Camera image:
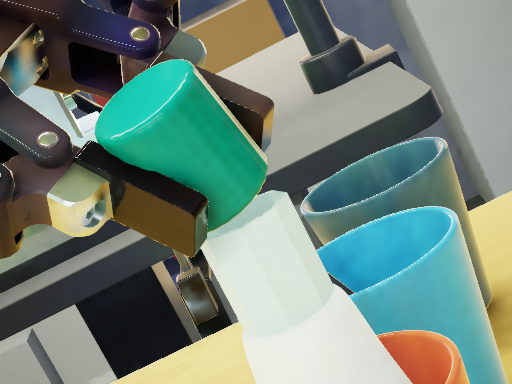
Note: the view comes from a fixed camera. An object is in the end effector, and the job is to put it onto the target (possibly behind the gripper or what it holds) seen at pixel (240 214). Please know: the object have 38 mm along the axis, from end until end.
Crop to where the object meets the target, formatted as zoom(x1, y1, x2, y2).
zoom(90, 80, 350, 340)
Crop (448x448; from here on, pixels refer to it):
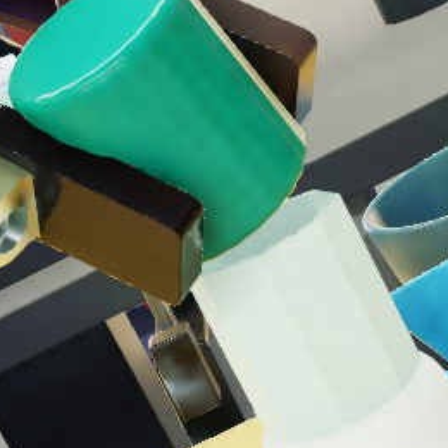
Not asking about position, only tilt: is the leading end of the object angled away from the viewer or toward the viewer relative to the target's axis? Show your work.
If it were straight, the object would be seen about 78° from end-on
It's seen about 62° from end-on
Its upper end leans 78 - 62 = 16° toward the viewer, so its leading end points away from the viewer
Final answer: away
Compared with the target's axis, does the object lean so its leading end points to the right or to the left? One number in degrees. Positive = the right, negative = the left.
10
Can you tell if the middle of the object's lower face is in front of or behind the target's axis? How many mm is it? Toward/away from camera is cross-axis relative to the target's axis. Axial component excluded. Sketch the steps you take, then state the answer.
Leading end at (223, 198), target at (259, 231)
Gap along the axis ≈ 7.3 mm
Pushed straight on, it lands at (243, 236)
Its miss has a component of 3.0 px away from the viewer
Scale that way ≈ 1.39 px/mm
Offset = 3.0 / 1.39 = 2.2 mm
Final answer: behind, 2.2 mm
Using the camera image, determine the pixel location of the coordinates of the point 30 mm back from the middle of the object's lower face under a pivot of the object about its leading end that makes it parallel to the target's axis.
(140, 37)
